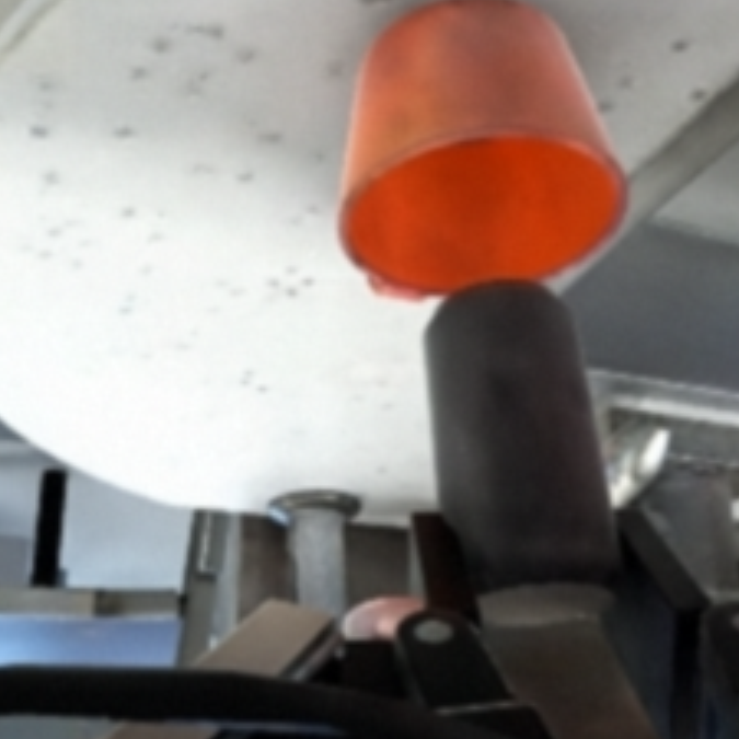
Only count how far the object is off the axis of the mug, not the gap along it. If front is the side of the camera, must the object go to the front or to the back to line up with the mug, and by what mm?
To the back, 3.4 mm.

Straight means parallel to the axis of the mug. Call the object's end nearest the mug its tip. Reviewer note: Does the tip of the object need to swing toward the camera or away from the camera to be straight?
The tip needs to swing 3° toward the camera.

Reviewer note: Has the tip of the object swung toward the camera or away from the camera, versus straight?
The tip has swung 3° away from the camera.
